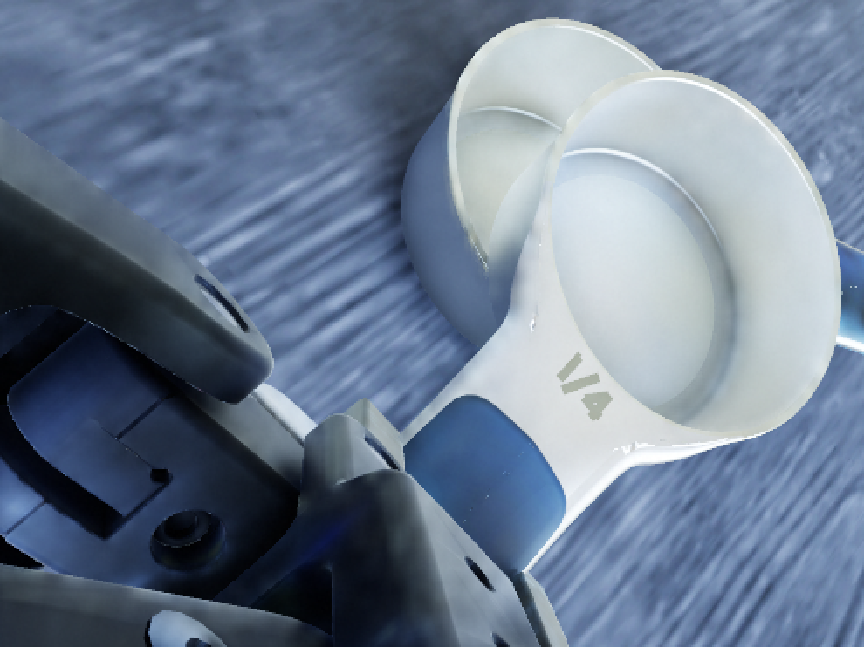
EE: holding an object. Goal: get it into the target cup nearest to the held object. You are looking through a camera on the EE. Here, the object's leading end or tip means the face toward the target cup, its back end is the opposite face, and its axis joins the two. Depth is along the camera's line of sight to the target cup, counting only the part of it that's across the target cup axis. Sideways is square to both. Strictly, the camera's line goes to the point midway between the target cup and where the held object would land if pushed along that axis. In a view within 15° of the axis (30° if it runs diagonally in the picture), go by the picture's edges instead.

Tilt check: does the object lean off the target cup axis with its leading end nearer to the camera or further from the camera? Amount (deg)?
4 degrees further
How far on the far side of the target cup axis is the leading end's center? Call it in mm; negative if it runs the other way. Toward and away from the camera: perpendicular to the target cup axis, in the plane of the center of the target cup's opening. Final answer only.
-11.3
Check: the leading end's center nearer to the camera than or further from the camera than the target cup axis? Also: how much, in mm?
11.3 mm nearer
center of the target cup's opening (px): (605, 185)
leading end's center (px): (618, 292)
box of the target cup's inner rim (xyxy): [456, 27, 727, 349]
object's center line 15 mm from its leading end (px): (669, 269)
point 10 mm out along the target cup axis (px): (638, 165)
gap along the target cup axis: 2.4 mm
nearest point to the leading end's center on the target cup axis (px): (612, 181)
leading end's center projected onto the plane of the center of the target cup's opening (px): (610, 296)
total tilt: 4 degrees
